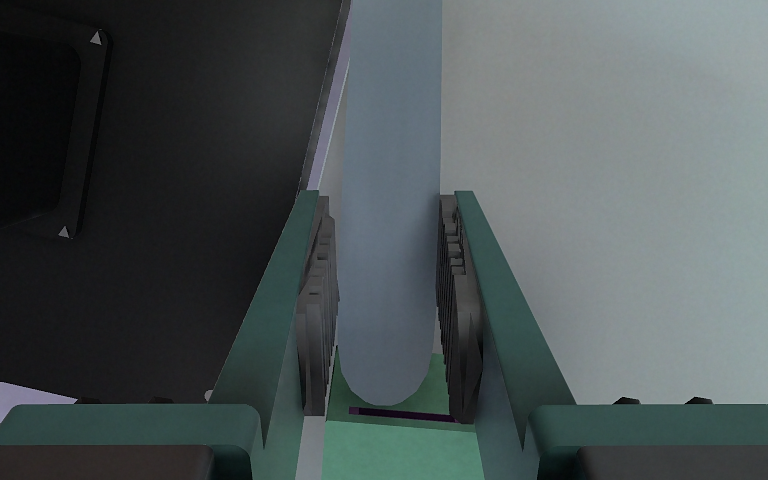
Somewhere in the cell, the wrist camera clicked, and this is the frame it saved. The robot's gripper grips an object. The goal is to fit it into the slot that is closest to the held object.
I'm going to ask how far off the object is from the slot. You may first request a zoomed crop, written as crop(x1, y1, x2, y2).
crop(170, 40, 610, 480)
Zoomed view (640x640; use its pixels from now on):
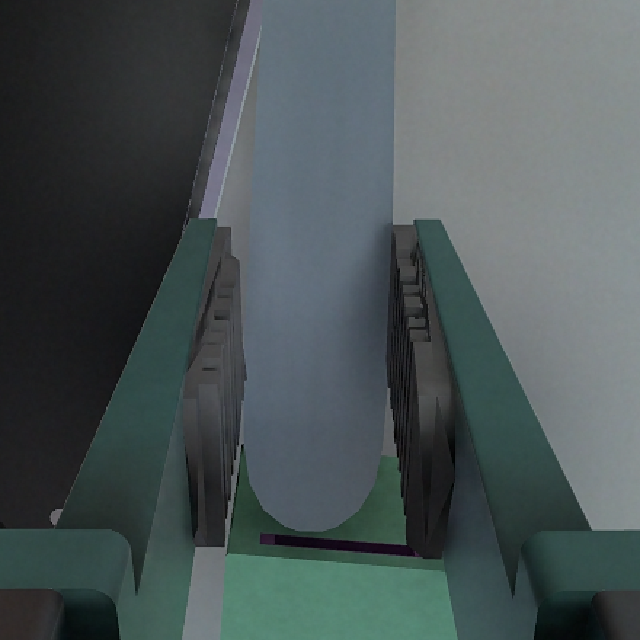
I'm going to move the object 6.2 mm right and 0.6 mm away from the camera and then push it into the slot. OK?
No. Swing the object's rear end 4° right and 7° toward the camera, pivoting on its leading end. Roll it 2° clockwise, as seen from its rear end. Then make that move, and slide it straight in.
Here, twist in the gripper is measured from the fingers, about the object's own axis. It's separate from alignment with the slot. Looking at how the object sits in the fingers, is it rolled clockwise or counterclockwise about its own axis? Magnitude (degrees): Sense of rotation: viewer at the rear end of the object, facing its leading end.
2° counterclockwise
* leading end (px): (310, 528)
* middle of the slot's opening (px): (344, 545)
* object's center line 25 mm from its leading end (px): (315, 393)
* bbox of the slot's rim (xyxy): [274, 535, 414, 556]
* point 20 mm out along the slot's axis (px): (357, 447)
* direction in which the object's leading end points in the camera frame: [-0.03, 0.96, 0.28]
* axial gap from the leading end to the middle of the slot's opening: 3.0 mm
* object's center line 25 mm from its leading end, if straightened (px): (324, 402)
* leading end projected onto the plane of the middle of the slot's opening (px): (308, 542)
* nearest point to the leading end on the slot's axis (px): (346, 531)
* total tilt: 8°
